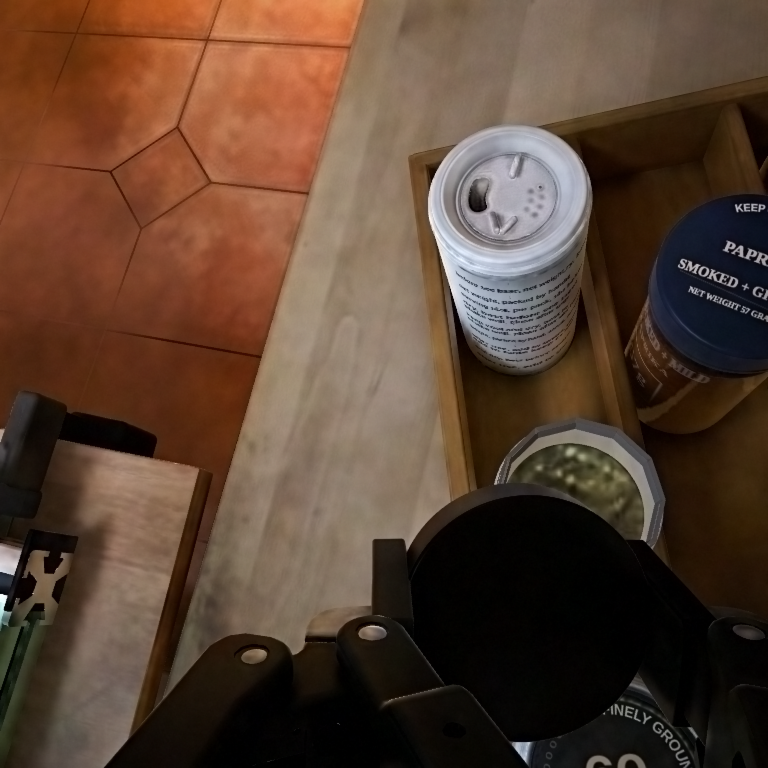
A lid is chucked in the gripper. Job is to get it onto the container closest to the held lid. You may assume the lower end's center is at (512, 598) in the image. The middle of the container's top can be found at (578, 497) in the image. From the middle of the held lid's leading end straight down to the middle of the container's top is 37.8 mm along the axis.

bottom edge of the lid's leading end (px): (509, 711)
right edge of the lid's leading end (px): (628, 588)
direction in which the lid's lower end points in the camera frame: [-0.04, -0.07, 1.00]
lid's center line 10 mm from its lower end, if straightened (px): (511, 598)
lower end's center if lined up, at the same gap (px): (587, 476)
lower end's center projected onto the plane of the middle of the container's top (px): (517, 596)

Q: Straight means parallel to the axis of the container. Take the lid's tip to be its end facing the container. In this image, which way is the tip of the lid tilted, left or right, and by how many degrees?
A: Left, 13 degrees

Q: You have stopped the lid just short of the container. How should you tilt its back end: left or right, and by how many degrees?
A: Left, 13°

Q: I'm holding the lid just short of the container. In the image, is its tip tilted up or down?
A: Up

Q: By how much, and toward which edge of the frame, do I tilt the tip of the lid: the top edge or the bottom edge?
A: 20° toward the bottom edge

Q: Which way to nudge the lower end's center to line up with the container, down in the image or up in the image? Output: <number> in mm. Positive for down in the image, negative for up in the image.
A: -25.8
